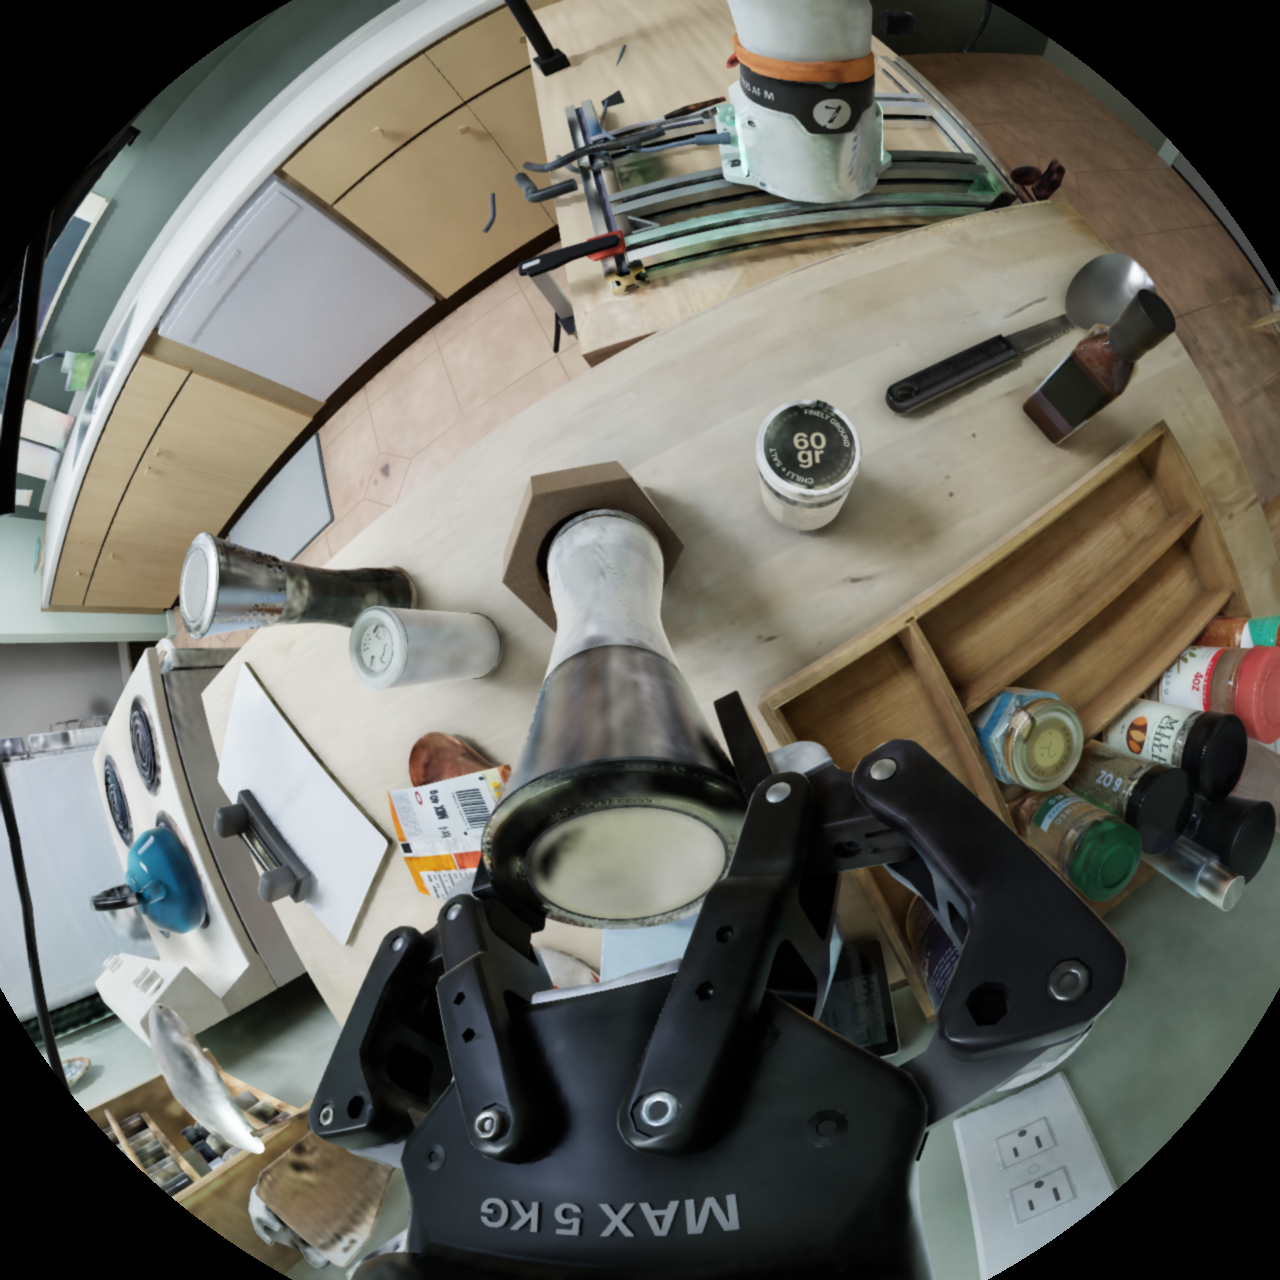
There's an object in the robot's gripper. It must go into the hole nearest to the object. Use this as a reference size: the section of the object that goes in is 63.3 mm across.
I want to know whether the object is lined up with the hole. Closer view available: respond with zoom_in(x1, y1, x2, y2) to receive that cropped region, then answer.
zoom_in(320, 310, 880, 870)
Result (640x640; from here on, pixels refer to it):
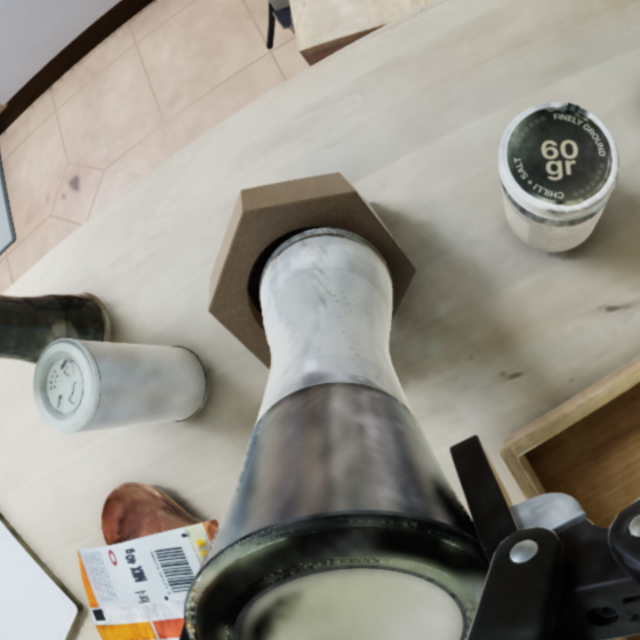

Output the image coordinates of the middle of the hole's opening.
[313, 289]

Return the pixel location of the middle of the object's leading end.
[326, 292]

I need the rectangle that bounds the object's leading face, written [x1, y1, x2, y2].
[259, 227, 392, 351]

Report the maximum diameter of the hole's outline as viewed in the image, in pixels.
132

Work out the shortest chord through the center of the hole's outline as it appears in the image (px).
118

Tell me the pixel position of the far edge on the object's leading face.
[346, 348]

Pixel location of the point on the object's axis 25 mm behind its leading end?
[327, 312]

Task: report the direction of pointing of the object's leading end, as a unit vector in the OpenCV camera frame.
[-0.08, -0.48, 0.87]

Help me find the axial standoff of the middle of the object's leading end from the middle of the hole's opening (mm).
6

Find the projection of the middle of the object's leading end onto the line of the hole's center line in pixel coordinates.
[315, 294]

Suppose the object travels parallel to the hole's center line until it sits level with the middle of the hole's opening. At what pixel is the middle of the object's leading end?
[324, 287]

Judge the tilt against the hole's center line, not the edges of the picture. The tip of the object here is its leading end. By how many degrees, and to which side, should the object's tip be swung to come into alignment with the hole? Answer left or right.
6.3 degrees, left

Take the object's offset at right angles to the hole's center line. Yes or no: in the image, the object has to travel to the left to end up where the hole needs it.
Yes

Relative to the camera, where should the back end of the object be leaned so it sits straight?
Away from the camera

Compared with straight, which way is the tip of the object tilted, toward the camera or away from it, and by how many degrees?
Away from the camera, 6.1°

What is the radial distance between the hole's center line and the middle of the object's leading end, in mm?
5
